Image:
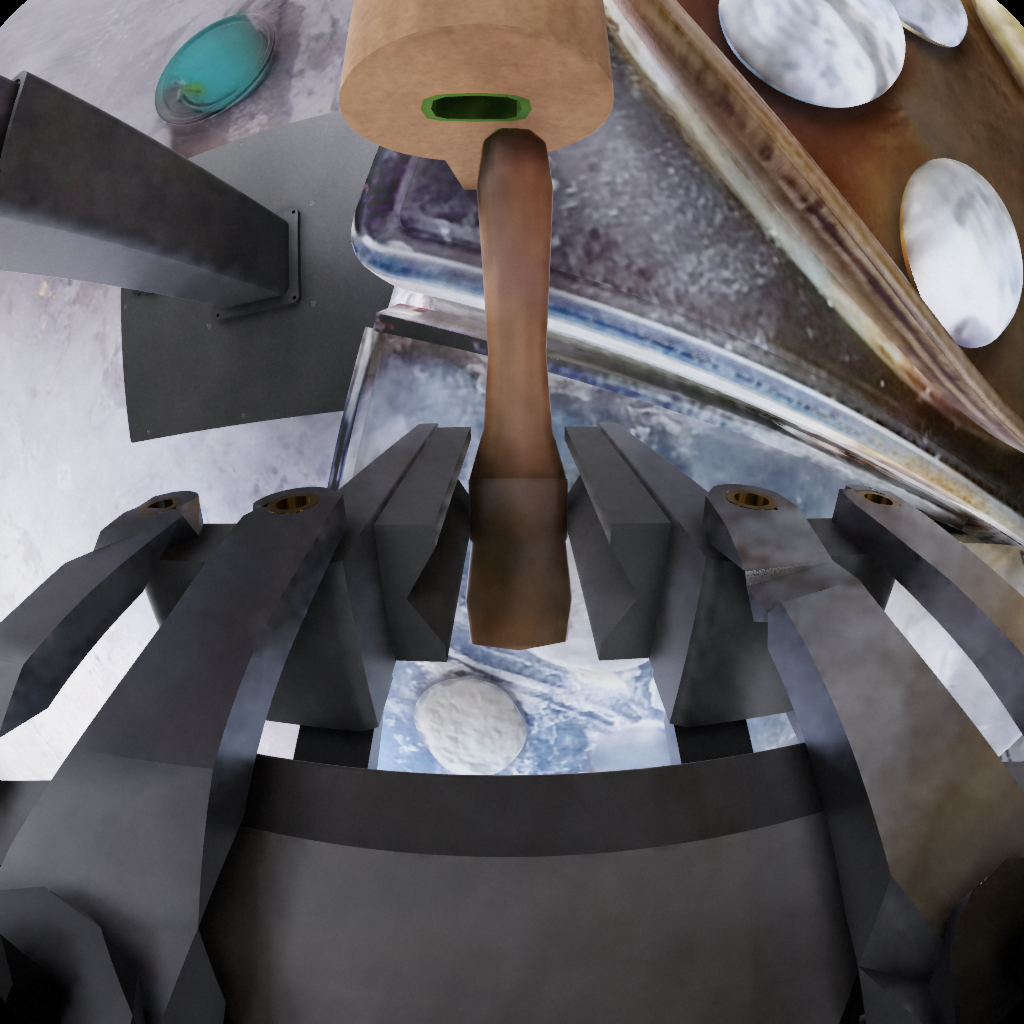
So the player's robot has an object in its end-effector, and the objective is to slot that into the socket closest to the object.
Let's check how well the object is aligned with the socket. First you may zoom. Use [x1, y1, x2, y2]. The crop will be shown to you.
[360, 30, 710, 380]
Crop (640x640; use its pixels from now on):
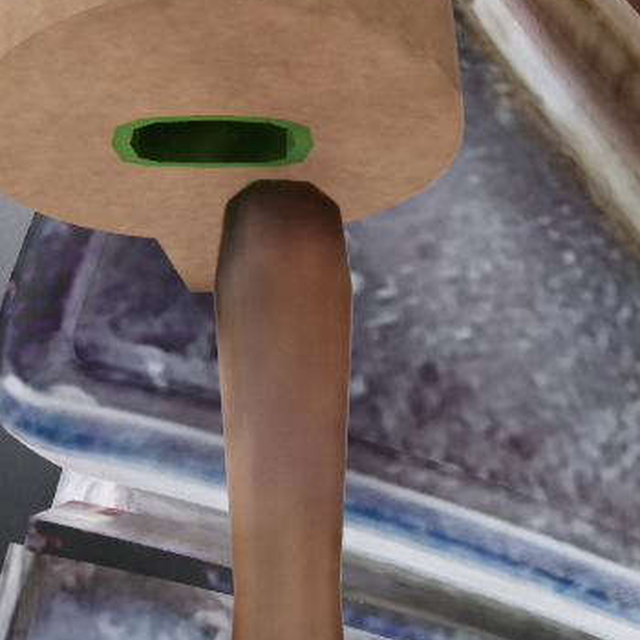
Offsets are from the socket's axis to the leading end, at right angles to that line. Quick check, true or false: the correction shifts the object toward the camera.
False
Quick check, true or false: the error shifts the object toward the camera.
True
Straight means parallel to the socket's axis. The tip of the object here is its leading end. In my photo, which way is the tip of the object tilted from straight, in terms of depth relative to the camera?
Away from the camera
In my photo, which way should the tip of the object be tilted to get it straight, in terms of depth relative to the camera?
Toward the camera
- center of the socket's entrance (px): (212, 142)
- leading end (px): (282, 185)
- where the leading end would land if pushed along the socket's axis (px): (281, 138)
